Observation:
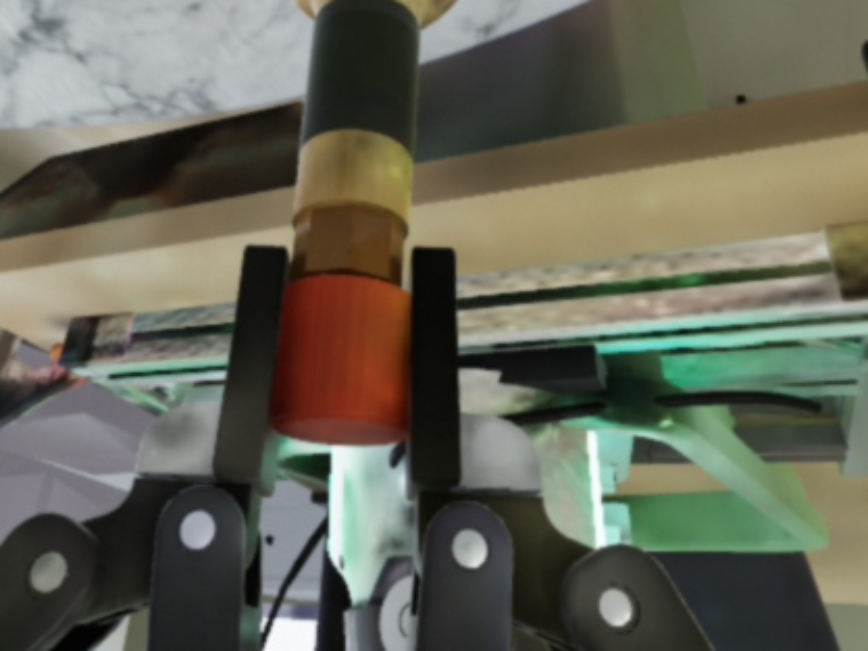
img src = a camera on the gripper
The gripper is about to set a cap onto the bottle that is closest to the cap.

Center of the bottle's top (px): [345, 291]
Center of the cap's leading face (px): [349, 301]
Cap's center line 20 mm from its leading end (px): [340, 423]
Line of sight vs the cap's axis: 69°
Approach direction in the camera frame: [0.07, -0.83, 0.55]
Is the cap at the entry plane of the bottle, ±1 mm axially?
Yes
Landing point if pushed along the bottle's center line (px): [350, 297]
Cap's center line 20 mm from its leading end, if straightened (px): [340, 422]
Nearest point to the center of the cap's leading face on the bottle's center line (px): [345, 295]
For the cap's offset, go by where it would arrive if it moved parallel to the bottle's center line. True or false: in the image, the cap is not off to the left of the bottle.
True
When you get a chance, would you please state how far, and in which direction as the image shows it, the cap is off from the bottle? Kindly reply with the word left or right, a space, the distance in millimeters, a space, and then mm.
right 0.8 mm
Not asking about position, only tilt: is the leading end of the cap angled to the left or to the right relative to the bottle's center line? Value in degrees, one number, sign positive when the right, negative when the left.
0
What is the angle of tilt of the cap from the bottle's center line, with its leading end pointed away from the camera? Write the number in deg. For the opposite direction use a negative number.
-1
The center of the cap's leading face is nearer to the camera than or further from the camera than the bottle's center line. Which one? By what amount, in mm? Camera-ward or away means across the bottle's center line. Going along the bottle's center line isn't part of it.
Further, 2.1 mm
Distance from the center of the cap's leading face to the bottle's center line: 2.3 mm
